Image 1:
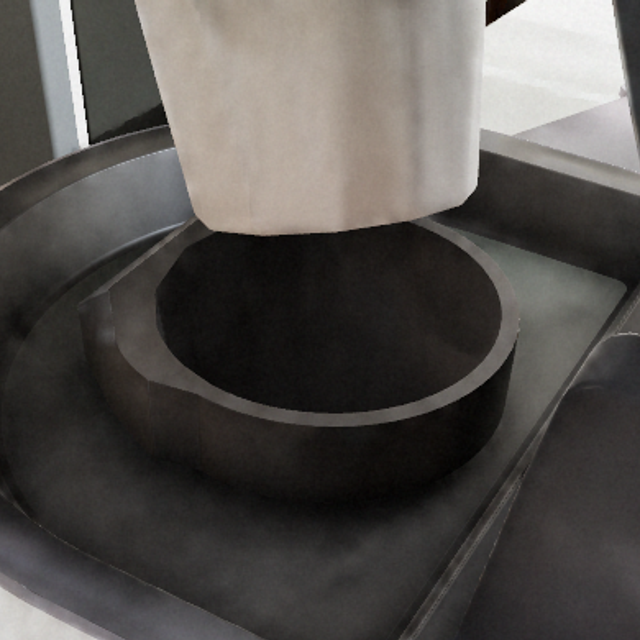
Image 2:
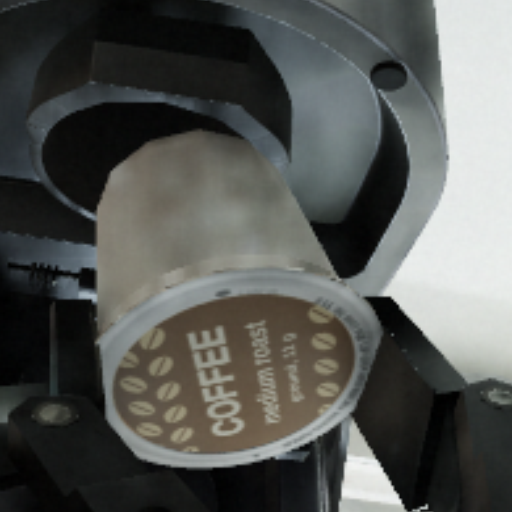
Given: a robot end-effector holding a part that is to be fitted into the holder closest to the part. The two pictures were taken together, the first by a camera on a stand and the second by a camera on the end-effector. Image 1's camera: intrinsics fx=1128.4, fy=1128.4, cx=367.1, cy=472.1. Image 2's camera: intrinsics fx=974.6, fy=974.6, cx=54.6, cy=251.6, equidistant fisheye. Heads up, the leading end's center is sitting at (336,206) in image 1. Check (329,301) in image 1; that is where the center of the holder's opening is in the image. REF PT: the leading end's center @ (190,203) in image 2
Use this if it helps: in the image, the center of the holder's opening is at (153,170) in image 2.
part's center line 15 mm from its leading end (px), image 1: (324,88)
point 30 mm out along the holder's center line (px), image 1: (336,84)
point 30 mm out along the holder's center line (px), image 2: (135,300)
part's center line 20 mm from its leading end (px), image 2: (209,276)
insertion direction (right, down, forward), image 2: [0.16, -0.86, 0.49]
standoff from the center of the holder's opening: 9 mm
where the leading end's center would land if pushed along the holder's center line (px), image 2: (194,165)
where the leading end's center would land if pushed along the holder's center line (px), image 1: (334,265)
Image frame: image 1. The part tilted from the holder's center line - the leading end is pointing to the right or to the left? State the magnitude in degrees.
8 degrees right
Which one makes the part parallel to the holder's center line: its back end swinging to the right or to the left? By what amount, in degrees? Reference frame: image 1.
8 degrees right
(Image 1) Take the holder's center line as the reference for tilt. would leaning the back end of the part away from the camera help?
no
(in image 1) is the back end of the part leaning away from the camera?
yes
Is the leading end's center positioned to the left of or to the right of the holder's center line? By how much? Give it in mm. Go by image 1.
1 mm right
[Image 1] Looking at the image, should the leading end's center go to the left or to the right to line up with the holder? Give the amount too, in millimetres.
1 mm left
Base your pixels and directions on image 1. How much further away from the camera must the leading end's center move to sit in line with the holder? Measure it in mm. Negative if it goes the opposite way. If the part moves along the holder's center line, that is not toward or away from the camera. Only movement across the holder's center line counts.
-9
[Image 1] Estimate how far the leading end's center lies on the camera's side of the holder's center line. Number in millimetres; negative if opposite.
-9
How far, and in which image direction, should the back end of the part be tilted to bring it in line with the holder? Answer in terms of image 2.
14° to the left
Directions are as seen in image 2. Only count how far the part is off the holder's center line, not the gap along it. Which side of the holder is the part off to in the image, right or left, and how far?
Right, 8 mm
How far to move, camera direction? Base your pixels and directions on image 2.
3 mm away from the camera.
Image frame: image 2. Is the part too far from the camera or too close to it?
Too close to the camera, by 3 mm.
